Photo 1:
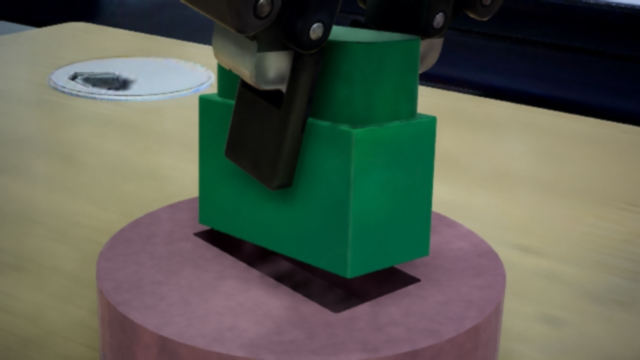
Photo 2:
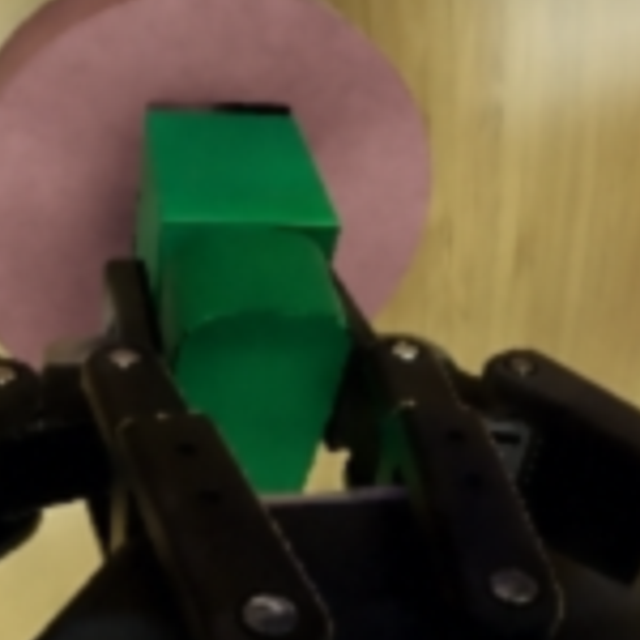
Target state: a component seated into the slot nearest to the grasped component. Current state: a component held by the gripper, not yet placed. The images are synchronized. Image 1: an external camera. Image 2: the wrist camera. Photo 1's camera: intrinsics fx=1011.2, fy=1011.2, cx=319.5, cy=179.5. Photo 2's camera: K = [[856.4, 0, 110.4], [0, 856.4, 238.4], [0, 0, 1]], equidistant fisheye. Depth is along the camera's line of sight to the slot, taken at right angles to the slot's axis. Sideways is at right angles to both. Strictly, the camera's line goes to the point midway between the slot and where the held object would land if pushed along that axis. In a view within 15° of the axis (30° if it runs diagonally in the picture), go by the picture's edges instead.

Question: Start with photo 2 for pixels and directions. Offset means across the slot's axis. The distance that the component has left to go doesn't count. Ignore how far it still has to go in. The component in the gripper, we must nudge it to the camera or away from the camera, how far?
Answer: Away from the camera, 1.9 mm.
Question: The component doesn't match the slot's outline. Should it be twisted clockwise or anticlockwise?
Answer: clockwise
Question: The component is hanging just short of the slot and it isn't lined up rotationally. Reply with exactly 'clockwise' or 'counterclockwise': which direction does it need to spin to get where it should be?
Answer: clockwise
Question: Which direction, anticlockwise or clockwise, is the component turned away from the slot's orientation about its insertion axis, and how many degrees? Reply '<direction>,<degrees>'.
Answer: anticlockwise,2
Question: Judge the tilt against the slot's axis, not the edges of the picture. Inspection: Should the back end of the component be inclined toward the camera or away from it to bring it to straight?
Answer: The back end should be inclined 3° toward the camera.
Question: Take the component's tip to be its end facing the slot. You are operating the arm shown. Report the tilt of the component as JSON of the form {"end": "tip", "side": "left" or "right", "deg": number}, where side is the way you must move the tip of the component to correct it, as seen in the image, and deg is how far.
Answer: {"end": "tip", "side": "left", "deg": 6}
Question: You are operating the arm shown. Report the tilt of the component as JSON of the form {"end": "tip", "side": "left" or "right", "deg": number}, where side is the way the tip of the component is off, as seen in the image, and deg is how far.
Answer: {"end": "tip", "side": "right", "deg": 6}
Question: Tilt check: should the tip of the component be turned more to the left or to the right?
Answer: left
